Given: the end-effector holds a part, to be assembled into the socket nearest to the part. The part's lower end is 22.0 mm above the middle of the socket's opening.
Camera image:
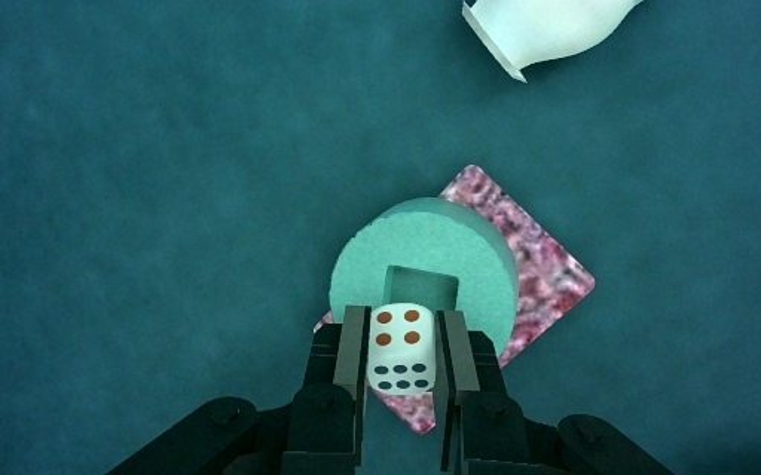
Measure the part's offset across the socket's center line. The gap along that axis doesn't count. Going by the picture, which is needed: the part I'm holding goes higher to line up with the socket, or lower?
lower

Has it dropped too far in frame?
No

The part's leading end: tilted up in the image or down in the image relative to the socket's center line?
Up

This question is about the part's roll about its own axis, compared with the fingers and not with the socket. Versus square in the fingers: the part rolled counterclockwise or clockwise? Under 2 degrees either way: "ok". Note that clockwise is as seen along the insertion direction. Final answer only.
Counterclockwise

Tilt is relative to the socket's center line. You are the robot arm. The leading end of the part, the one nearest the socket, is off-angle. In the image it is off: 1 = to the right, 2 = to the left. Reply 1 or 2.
2

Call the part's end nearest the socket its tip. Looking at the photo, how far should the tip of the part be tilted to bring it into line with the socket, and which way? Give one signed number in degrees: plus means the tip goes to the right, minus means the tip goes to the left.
10°

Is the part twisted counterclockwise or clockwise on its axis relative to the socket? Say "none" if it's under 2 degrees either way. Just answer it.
Counterclockwise
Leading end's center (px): (403, 322)
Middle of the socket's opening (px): (418, 305)
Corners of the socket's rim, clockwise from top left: (386, 263), (460, 276), (450, 346), (378, 331)
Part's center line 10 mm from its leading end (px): (401, 352)
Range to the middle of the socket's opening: 20.4 cm
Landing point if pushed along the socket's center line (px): (419, 297)
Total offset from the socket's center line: 2.4 mm
